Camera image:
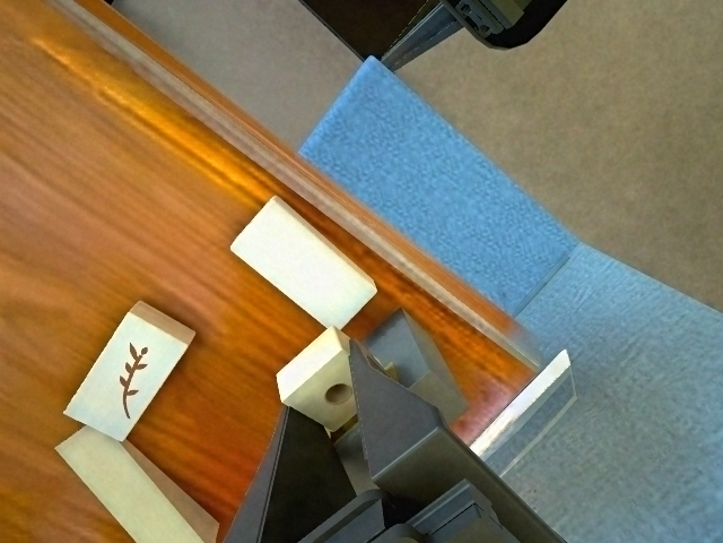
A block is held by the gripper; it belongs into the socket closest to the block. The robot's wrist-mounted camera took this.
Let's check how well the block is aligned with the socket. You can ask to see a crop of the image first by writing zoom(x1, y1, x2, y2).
zoom(240, 320, 430, 510)
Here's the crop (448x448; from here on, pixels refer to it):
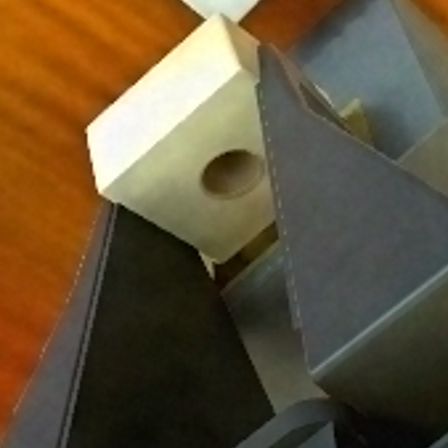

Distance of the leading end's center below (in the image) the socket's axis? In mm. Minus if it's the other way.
-3

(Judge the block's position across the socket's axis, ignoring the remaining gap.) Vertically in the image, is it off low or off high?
High

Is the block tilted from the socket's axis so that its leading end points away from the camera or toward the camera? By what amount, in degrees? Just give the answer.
away, 16°

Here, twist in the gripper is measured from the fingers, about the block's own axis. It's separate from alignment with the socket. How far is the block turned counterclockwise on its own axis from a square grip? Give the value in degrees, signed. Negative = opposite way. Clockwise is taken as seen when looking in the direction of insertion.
1

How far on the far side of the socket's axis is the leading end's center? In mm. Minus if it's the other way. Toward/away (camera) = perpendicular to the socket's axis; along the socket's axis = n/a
0

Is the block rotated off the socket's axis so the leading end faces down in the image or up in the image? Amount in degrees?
up, 6°

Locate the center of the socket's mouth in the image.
(281,202)

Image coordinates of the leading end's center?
(276,178)

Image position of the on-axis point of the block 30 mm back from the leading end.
(157,98)

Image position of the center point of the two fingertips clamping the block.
(219,124)

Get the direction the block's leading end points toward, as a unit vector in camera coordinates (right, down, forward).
[0.62, 0.56, 0.55]

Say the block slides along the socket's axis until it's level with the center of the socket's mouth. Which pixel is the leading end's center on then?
(290,191)

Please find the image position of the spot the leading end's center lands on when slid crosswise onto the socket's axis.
(267,190)

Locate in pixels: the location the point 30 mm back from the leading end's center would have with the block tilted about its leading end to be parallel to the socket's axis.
(151,68)

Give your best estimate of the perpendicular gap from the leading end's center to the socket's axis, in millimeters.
3 mm

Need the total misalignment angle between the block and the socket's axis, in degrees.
17°
